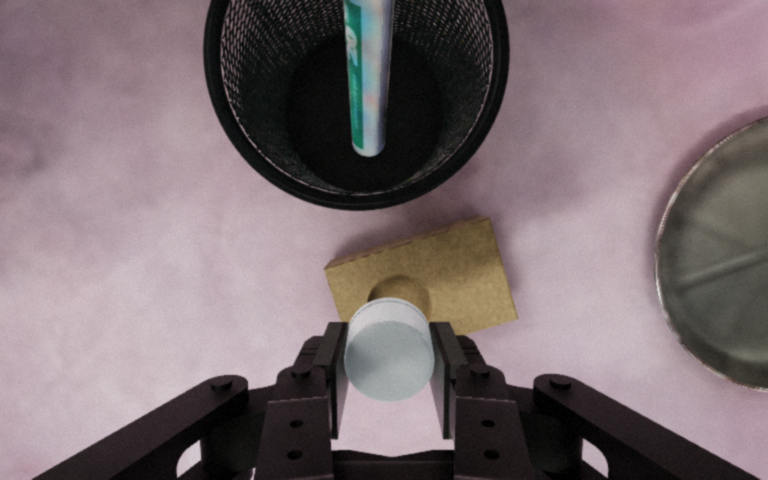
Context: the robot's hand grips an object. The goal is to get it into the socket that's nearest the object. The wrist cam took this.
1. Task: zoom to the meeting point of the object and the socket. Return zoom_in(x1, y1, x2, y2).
zoom_in(300, 230, 510, 440)
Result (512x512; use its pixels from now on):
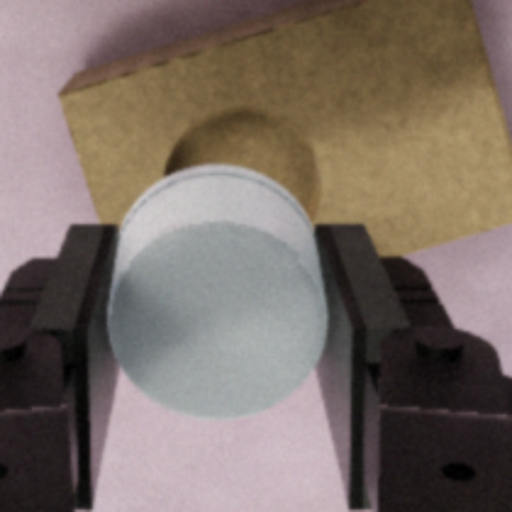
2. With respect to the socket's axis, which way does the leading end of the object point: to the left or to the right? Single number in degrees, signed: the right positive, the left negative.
0
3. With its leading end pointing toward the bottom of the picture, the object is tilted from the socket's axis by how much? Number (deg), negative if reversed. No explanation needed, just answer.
-8
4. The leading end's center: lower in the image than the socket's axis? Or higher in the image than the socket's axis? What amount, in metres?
0.0015 m higher
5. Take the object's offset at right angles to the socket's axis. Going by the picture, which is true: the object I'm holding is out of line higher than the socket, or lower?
higher
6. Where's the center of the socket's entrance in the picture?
[242, 186]
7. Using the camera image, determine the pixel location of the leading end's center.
[216, 258]
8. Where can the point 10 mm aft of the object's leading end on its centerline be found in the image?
[217, 291]
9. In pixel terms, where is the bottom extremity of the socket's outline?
[242, 263]
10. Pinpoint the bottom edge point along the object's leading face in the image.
[216, 349]
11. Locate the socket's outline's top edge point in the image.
[242, 107]
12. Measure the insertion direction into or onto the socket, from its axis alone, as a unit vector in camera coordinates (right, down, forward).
[0.01, -0.11, 0.99]
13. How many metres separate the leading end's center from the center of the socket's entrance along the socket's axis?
Unclear when looking along the axis: roughly 0.0280 to 0.0500 m. A side view would help.
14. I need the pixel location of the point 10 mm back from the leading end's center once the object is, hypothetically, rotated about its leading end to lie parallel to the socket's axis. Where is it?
[217, 282]
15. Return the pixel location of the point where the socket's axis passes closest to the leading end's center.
[251, 268]
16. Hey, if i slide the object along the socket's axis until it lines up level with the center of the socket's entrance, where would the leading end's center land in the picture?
[215, 178]
